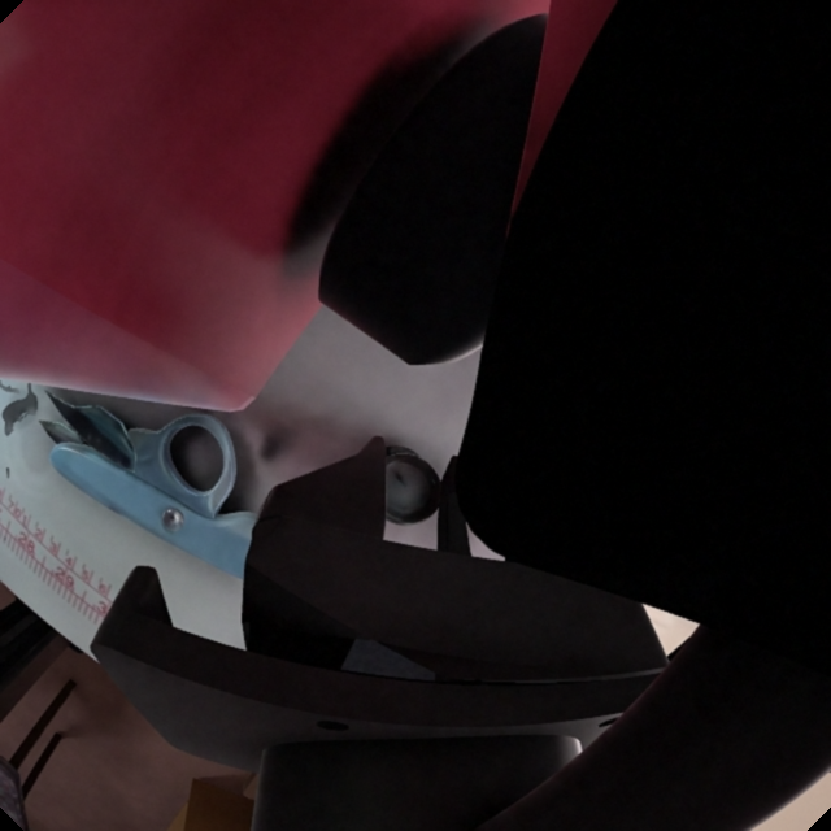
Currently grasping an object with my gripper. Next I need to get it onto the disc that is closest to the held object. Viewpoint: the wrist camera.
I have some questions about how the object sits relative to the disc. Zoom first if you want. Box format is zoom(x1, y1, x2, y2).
zoom(310, 430, 450, 570)
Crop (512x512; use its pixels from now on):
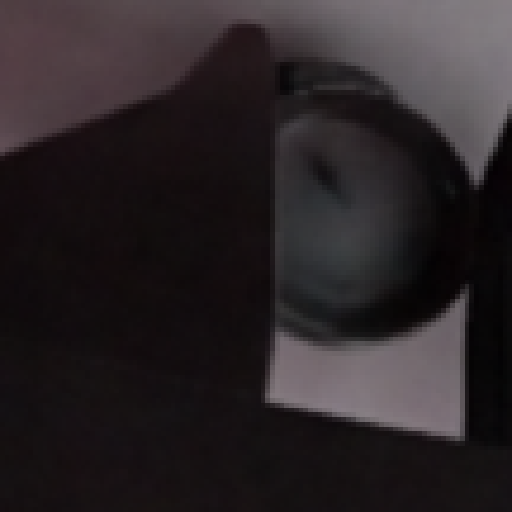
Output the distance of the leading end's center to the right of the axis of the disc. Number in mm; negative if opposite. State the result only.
0
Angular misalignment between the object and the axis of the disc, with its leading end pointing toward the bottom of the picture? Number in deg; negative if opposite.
28
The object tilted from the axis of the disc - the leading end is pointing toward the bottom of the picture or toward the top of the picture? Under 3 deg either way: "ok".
Down
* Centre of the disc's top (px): [311, 195]
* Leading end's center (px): [345, 220]
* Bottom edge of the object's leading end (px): [363, 351]
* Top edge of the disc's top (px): [310, 60]
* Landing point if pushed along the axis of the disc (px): [308, 196]
